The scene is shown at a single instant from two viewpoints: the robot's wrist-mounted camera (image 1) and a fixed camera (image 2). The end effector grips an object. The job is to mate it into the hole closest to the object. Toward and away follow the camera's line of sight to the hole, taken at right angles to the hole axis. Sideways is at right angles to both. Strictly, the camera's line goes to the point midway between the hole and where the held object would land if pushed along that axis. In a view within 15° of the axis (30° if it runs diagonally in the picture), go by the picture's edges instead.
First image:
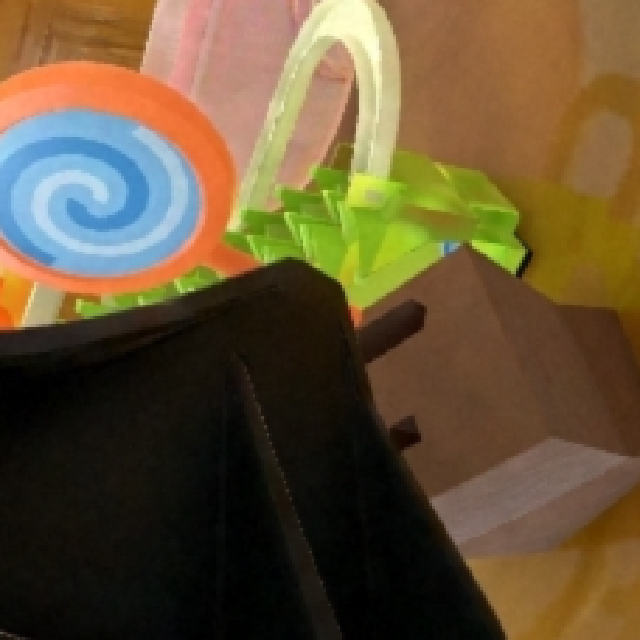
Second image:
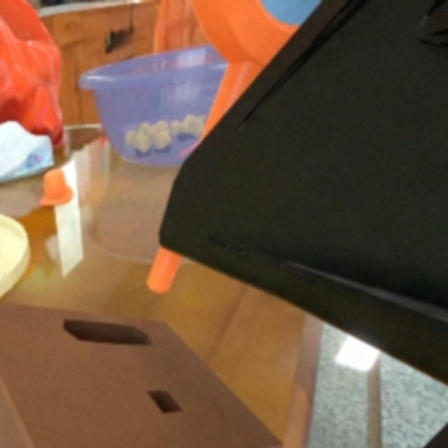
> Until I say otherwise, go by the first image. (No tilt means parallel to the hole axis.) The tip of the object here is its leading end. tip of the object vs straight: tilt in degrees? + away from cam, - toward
-10.2°

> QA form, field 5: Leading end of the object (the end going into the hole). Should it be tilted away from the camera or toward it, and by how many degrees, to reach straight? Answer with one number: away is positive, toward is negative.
10.2°

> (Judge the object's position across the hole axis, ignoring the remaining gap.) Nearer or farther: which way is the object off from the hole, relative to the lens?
Nearer

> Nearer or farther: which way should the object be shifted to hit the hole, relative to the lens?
Farther

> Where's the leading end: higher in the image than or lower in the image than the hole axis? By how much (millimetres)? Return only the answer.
Higher, 1.9 mm

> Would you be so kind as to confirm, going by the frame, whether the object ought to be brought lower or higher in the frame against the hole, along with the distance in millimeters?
Lower, 1.9 mm
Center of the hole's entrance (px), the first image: (374, 339)
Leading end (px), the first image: (357, 320)
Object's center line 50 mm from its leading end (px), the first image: (113, 203)
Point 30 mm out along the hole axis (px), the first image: (270, 294)
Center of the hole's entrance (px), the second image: (110, 333)
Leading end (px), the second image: (155, 291)
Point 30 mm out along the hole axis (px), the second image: (194, 183)
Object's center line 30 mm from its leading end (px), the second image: (232, 97)
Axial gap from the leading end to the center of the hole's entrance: 11.6 mm
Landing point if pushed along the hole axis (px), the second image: (126, 338)
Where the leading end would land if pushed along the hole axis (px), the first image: (393, 336)

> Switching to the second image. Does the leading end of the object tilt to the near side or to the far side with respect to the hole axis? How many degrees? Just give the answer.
Near side, 0.6°

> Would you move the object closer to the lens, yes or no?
Yes

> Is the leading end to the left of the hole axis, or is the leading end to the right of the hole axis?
Right

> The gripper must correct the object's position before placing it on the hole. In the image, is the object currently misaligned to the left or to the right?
To the right
